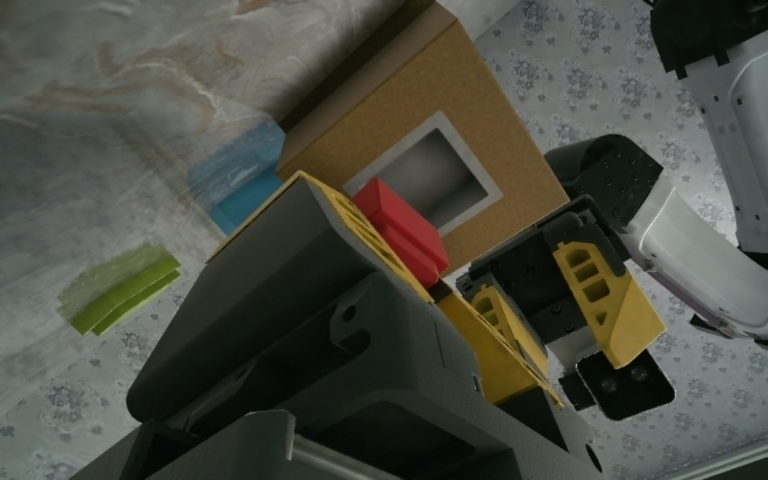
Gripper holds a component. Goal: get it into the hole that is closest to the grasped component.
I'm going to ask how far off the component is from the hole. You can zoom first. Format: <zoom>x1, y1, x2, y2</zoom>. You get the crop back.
<zoom>180, 20, 550, 390</zoom>
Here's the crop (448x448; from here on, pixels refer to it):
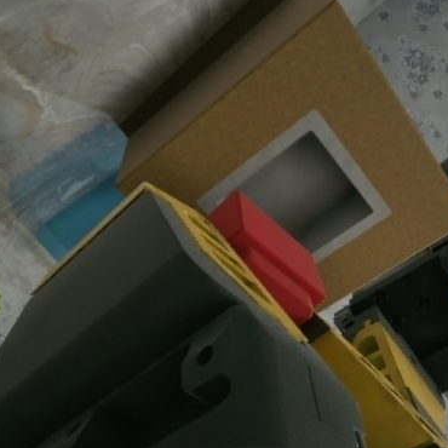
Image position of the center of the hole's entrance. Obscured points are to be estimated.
(296, 207)
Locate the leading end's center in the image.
(236, 258)
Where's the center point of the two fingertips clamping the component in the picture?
(234, 266)
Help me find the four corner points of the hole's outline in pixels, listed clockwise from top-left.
(214, 202), (311, 128), (374, 211), (284, 272)
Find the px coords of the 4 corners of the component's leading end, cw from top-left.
(157, 261), (236, 188), (313, 255), (236, 317)
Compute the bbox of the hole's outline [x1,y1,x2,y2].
[214, 128, 374, 272]
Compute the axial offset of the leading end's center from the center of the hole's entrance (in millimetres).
17.2 mm
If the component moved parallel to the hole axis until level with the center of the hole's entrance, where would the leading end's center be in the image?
(233, 226)
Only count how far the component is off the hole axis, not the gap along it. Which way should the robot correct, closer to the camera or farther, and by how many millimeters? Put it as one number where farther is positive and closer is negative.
-2.2 mm
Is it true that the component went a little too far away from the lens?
Yes
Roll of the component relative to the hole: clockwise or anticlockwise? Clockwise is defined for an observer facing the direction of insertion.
anticlockwise
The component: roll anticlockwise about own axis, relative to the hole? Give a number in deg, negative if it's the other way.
5
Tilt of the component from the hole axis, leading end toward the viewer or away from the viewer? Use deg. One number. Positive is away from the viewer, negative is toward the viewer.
0
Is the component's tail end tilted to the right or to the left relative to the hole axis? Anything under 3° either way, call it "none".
none
